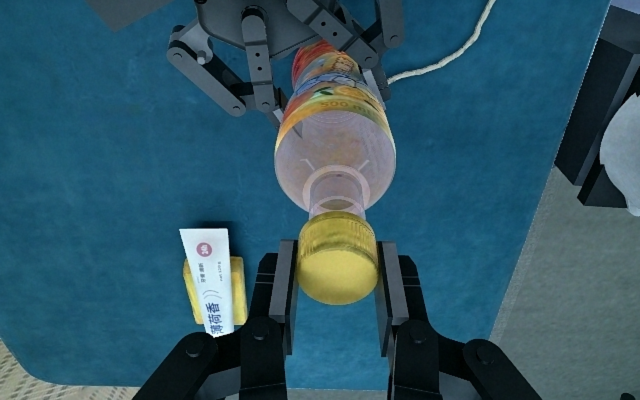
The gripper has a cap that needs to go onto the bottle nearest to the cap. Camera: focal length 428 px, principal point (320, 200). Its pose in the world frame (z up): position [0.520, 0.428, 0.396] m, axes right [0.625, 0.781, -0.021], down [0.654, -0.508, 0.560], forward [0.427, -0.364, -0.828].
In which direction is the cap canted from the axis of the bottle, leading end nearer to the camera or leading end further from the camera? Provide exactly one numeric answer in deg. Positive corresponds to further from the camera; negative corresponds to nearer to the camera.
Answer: +1
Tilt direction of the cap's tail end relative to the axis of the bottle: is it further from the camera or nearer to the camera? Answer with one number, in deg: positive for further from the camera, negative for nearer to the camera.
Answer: -1
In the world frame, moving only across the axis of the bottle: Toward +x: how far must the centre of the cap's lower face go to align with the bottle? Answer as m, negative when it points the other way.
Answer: +0.0036
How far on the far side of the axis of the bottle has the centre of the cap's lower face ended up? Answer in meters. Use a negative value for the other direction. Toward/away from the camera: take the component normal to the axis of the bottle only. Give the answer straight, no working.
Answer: -0.0043
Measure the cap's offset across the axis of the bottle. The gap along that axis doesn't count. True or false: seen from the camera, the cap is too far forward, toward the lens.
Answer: True
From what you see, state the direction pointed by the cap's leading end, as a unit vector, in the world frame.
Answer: [0.01, -0.01, -1.00]
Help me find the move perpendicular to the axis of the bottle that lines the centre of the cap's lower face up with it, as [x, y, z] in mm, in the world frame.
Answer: [3.6, -2.3, 0.0]
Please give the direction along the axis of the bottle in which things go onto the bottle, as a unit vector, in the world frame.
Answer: [0.00, 0.00, -1.00]
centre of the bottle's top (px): (337, 219)
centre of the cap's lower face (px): (336, 242)
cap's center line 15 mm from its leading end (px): (337, 268)
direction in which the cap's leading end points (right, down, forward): [0.02, -0.55, 0.83]
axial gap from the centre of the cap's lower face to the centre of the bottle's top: 0.0209 m
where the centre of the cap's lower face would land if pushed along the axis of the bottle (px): (336, 211)
